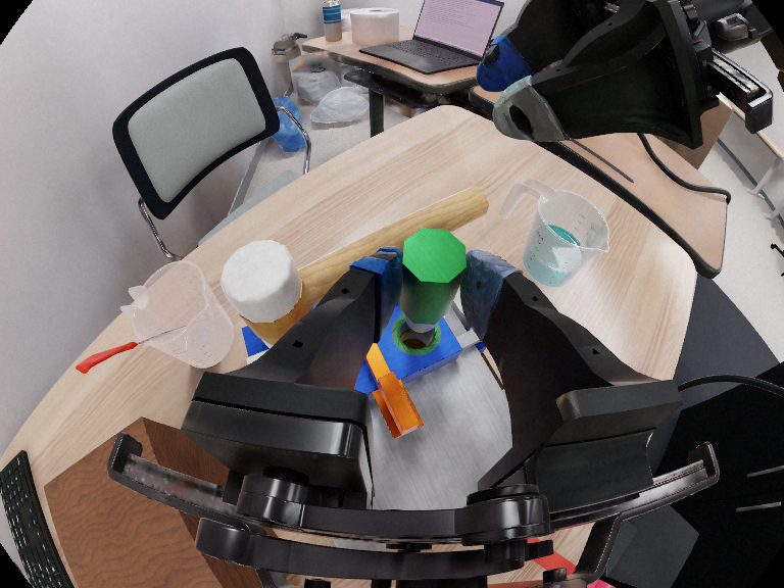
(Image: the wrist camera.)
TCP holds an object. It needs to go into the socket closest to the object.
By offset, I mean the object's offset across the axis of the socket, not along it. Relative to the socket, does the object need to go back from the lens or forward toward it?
Forward toward the lens, 3 mm.
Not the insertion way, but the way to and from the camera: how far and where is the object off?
3 mm too far from the camera
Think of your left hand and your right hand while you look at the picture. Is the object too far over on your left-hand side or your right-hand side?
It's too far over on the right-hand side.
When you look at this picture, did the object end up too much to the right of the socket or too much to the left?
right
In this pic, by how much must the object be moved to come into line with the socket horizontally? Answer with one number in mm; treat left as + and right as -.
+1 mm
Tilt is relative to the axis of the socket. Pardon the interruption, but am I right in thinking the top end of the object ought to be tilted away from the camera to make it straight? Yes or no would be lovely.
Yes
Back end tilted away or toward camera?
toward
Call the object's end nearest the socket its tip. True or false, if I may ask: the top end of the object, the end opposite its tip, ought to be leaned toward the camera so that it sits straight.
False
